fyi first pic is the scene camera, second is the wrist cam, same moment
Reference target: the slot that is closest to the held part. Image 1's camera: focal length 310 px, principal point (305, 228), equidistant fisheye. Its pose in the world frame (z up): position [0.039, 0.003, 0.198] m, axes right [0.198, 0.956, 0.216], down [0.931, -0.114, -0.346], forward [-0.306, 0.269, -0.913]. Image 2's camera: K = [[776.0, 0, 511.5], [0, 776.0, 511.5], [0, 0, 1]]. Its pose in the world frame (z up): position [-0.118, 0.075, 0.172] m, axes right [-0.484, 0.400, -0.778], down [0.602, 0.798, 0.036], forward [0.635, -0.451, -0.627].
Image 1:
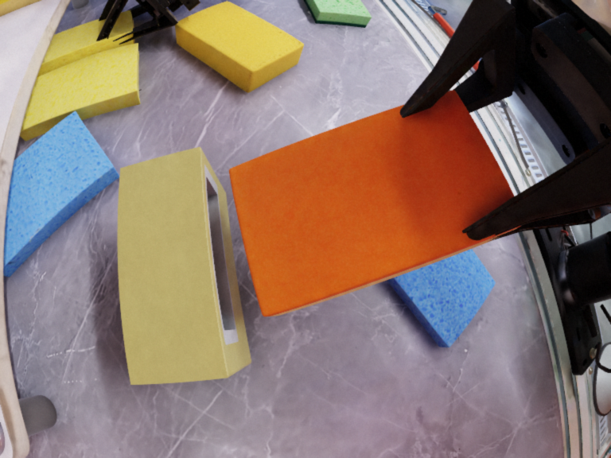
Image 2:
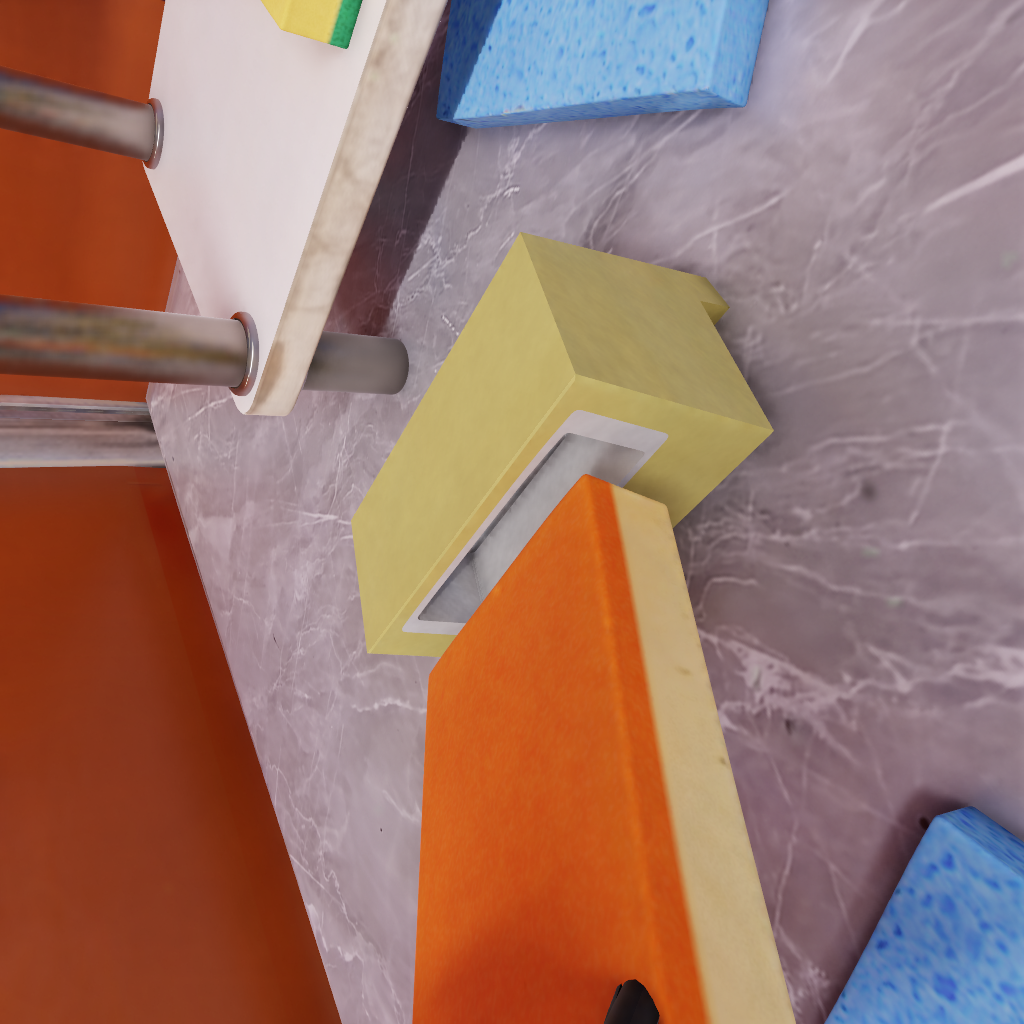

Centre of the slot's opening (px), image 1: (218, 253)
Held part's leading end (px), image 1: (249, 242)
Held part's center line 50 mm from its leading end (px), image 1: (354, 205)
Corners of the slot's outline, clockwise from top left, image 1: (205, 175), (217, 194), (235, 329), (223, 330)
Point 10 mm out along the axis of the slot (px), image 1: (239, 249)
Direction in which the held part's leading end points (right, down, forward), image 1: [-0.93, 0.33, 0.15]
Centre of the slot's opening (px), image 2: (520, 543)
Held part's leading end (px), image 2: (536, 594)
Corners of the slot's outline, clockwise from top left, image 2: (562, 431), (648, 451), (490, 625), (414, 619)
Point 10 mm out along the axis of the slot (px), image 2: (530, 580)
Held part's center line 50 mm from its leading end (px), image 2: (555, 819)
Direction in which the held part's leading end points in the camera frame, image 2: [-0.04, -0.68, 0.73]
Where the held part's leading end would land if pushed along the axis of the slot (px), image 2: (520, 537)
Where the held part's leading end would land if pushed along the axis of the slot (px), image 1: (217, 248)

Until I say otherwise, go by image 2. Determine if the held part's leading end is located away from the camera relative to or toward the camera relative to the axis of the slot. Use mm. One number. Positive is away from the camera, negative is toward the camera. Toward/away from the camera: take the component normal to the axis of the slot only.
-2.3

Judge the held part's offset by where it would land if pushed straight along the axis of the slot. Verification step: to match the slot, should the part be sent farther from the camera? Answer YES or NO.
YES

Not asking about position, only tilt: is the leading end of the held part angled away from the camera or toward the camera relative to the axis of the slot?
Away

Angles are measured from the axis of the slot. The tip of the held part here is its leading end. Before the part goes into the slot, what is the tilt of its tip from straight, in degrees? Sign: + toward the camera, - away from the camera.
-12°

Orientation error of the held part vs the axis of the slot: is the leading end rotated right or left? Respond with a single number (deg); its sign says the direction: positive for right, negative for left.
8

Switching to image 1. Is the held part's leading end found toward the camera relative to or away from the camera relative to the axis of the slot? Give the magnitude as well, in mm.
Toward, 0.5 mm
